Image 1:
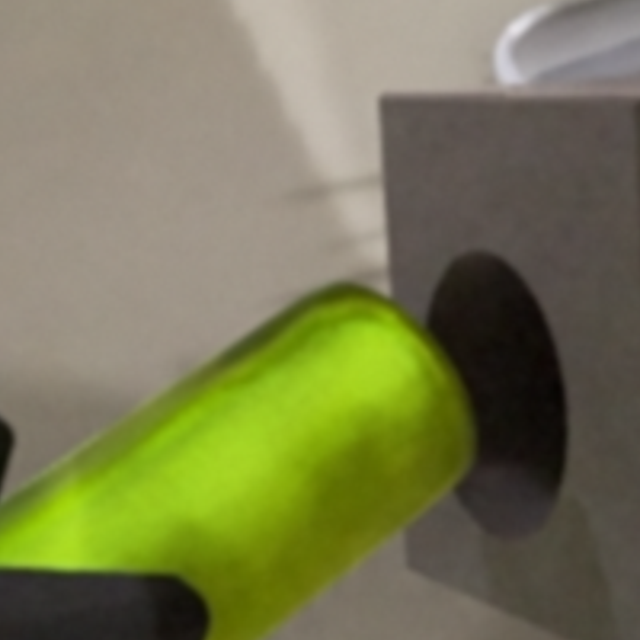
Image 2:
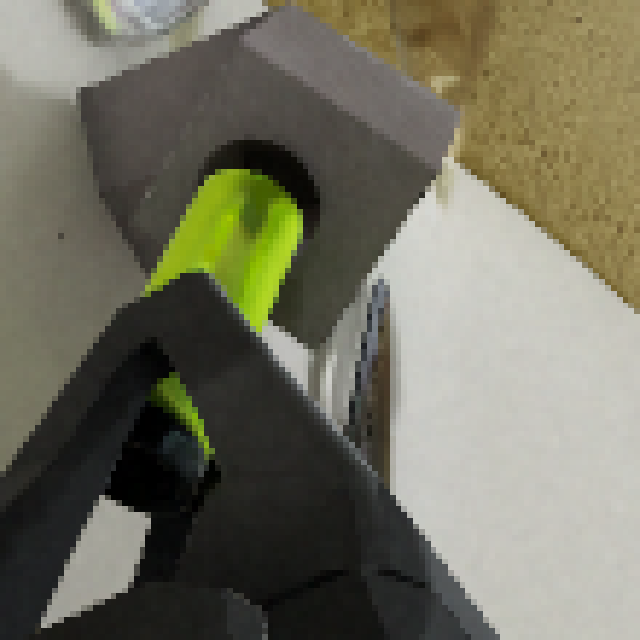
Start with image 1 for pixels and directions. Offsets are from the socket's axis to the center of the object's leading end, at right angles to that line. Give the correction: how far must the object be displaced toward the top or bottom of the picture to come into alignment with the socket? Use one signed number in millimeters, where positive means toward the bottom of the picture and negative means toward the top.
+2 mm
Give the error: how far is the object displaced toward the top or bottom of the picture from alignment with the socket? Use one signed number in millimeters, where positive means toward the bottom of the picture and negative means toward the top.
-2 mm
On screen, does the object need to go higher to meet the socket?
No
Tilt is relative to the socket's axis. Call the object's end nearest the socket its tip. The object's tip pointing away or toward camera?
away
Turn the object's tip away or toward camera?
toward
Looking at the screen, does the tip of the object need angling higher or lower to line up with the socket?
Lower
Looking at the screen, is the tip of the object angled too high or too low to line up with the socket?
Too high
